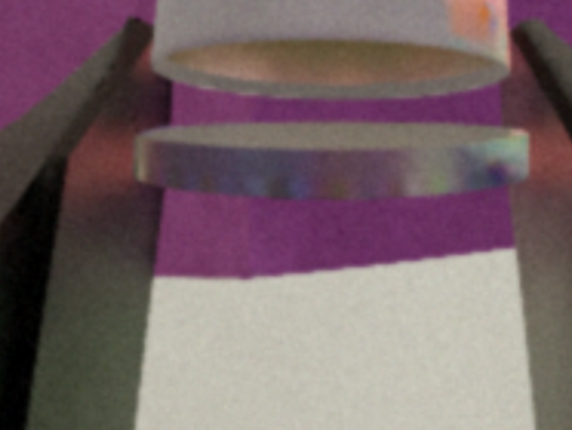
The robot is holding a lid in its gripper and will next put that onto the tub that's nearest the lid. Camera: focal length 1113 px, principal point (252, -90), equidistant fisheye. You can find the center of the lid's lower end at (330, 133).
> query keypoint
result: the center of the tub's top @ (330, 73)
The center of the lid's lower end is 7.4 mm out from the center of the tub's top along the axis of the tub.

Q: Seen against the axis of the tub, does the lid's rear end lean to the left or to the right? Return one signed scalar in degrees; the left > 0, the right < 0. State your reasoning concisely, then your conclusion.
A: Leading end at (330, 133)
10 mm back along its center line: (330, 215)
If it were straight, that would be at (328, 216)
The difference has a component of 1.6 px to the right
At about 8.33 px/mm, that's 1.6 / 8.33 = 0.2 mm
Its rear end leans asin(0.2 / 10) = 1° that way, so its leading end points to the left
Answer: -1
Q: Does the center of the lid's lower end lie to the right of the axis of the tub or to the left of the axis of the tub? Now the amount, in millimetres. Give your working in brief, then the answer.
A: Leading end at (330, 133), tub at (330, 73)
Gap along the axis ≈ 7.4 mm
Pushed straight on, it lands at (331, 73)
Its miss has a component of 1.1 px to the right
Scale that way ≈ 8.2 px/mm
Offset = 1.1 / 8.2 = 0.1 mm
Answer: Right, 0.1 mm
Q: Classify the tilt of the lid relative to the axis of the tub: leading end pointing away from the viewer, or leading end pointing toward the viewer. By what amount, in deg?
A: Toward, 10°
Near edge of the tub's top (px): (331, 52)
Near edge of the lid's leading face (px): (331, 150)
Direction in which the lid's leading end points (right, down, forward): [0.00, -0.99, 0.13]
